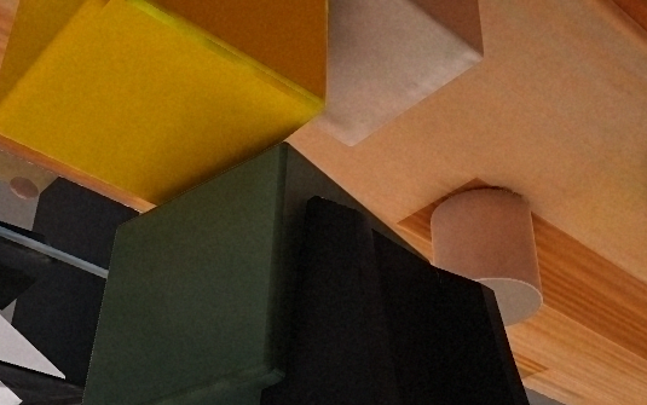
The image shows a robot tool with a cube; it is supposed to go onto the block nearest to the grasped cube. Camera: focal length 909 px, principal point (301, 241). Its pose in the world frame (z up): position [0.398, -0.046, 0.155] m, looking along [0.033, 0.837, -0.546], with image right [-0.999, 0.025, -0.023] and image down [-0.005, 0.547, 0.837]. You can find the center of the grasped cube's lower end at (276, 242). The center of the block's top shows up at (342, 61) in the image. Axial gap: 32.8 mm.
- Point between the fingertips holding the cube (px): (280, 300)
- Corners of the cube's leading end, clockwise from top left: (115, 224), (284, 136), (432, 259), (269, 321)
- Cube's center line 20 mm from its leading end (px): (264, 382)
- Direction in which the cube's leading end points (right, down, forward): [0.05, -0.82, 0.57]
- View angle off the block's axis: 46°
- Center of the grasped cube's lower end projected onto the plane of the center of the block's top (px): (284, 58)
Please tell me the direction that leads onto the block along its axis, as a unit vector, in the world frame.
[0.00, 0.00, -1.00]
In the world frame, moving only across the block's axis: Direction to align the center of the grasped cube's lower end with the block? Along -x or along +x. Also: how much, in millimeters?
-x, 8.7 mm
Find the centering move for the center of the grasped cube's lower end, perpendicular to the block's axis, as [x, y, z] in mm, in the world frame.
[-8.7, 0.7, 0.0]
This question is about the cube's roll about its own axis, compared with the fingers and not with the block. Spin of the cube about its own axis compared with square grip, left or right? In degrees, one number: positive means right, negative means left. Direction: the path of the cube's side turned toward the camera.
+9
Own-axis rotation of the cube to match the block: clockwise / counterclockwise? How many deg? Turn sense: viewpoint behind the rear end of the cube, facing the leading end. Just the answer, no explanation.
Counterclockwise, 10°
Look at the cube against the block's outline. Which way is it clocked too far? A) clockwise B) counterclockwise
A
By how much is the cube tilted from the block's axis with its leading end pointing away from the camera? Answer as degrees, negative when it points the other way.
+2
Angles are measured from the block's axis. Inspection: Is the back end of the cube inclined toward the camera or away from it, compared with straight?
The back end is inclined 2° toward the camera.
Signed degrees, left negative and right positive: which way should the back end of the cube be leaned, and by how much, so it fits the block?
+2°
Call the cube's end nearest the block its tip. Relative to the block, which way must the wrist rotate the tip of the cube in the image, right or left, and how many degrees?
Left, 2 degrees
